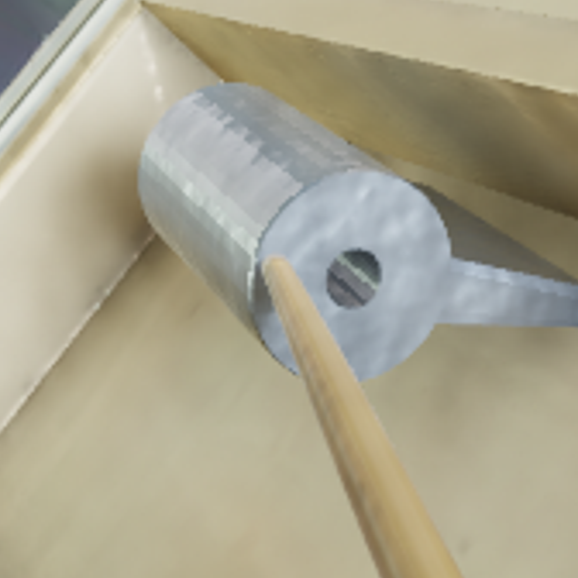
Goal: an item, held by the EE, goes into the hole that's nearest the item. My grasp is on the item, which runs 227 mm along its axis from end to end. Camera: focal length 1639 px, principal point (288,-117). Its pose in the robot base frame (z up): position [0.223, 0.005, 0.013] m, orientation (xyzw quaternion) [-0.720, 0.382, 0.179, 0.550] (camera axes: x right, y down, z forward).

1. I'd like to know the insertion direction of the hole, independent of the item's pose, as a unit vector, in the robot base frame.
[0.00, 1.00, 0.00]
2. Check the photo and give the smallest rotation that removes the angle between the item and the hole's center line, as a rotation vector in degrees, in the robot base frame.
[4, 0, 10]
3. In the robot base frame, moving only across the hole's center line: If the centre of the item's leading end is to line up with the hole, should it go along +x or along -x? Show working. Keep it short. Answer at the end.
Move right ≈ 10.1 mm, along [0.69, 0.00, -0.73]
Move toward the bottom of the picture ≈ 3.1 mm, along [-0.73, 0.00, -0.69]
x: 10.1 × 0.69 + 3.1 × -0.73 = 4.7 mm
Final answer: +x
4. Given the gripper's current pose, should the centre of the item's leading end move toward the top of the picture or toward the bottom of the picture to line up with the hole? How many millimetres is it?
down, 3.1 mm
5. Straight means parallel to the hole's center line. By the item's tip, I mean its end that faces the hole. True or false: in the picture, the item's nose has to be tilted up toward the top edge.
False
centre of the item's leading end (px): (275,266)
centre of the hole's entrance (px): (353,278)
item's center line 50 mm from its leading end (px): (387,508)
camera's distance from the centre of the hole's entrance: 19.7 cm
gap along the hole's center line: 0.9 mm
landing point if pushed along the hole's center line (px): (272,263)
